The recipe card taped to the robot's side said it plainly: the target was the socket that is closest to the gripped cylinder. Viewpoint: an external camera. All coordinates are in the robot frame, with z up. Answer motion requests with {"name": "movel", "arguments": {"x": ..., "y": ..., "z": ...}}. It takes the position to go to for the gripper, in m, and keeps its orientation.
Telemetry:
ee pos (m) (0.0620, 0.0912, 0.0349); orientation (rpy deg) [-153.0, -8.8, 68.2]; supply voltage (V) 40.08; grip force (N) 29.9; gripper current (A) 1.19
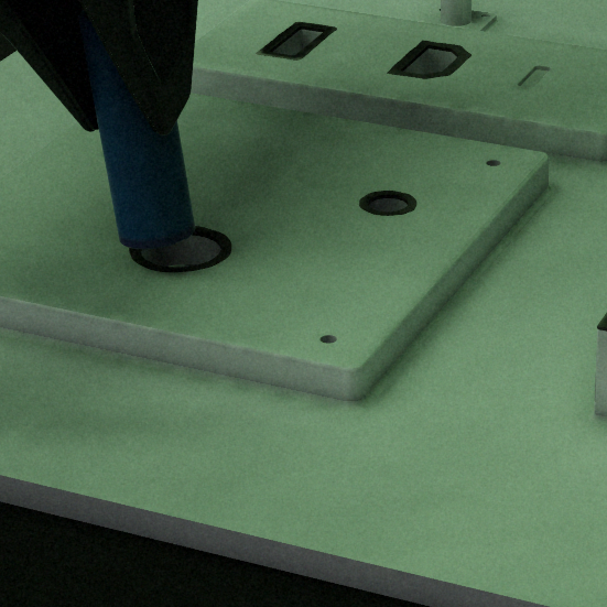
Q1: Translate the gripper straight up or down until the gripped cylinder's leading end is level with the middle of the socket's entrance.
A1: {"name": "movel", "arguments": {"x": 0.0620, "y": 0.0912, "z": 0.0285}}
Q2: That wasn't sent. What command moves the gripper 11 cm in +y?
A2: {"name": "movel", "arguments": {"x": 0.0620, "y": 0.2012, "z": 0.0349}}
